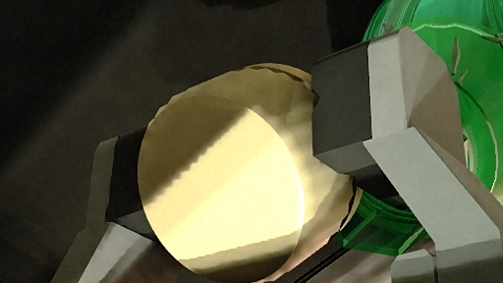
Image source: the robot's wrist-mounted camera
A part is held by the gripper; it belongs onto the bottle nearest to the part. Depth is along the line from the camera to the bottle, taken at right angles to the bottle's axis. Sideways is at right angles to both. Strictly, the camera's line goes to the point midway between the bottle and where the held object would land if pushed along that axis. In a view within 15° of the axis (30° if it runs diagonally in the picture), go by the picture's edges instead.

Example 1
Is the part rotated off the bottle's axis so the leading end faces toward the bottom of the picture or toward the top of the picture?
down
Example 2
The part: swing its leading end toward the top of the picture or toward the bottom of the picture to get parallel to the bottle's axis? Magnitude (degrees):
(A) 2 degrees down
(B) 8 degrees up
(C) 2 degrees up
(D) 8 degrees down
C
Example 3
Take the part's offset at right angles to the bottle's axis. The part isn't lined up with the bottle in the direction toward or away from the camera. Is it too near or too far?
Too far
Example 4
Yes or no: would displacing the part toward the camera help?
Yes
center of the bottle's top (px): [369, 185]
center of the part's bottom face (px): [277, 156]
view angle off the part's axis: 33 degrees
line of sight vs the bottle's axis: 30 degrees
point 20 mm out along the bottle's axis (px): [318, 230]
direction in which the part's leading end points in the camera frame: [0.51, -0.20, 0.84]
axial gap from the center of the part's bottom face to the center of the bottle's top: 9.8 mm
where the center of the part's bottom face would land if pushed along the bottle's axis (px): [303, 139]
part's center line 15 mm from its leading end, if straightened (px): [229, 187]
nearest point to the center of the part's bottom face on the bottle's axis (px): [346, 206]
